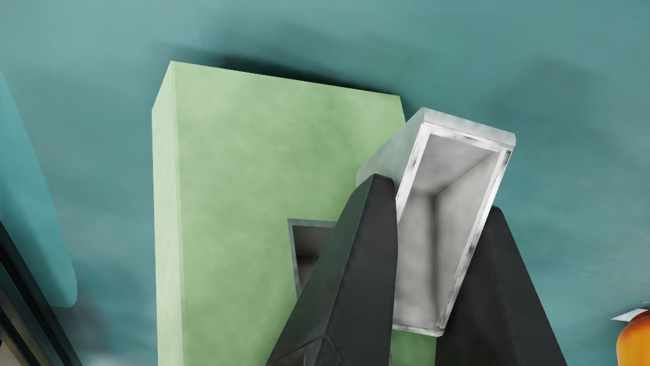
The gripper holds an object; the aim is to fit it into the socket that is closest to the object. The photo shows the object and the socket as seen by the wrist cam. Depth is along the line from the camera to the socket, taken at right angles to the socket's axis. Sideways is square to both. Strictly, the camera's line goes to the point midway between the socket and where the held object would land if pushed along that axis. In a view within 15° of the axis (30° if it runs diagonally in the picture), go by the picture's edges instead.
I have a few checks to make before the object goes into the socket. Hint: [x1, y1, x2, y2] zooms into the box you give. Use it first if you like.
[180, 36, 510, 366]
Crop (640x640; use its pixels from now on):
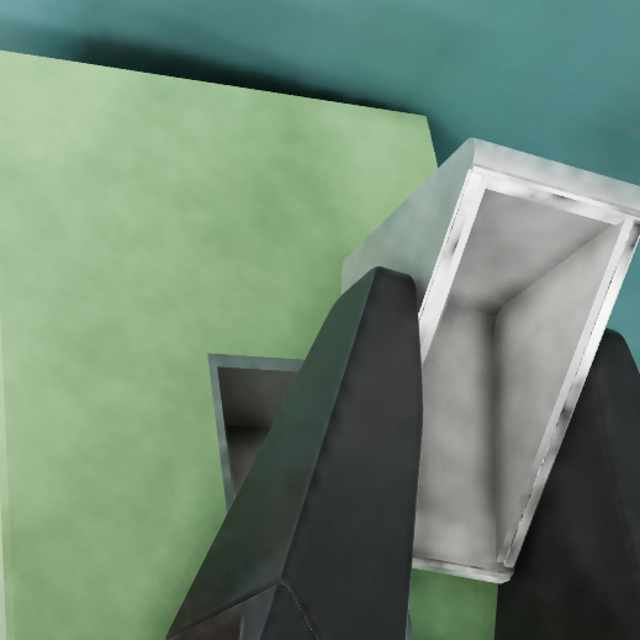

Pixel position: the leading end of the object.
[419, 418]

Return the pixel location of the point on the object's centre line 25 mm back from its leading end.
[553, 327]

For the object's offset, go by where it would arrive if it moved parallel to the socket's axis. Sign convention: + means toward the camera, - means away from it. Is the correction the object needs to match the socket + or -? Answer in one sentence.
The correction is -.

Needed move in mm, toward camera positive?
-2 mm

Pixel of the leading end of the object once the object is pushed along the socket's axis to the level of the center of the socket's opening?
[308, 512]

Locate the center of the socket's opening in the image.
[308, 494]

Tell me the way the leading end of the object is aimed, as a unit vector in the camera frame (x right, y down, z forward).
[-0.38, 0.40, 0.83]

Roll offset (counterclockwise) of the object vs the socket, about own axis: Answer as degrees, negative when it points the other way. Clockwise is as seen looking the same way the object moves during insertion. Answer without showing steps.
-9.7

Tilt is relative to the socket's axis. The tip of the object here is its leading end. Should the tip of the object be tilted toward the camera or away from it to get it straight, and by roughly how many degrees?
Toward the camera, 4.8°

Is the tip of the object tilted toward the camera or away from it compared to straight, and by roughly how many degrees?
Away from the camera, 4.8°

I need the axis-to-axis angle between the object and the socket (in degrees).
5.9°
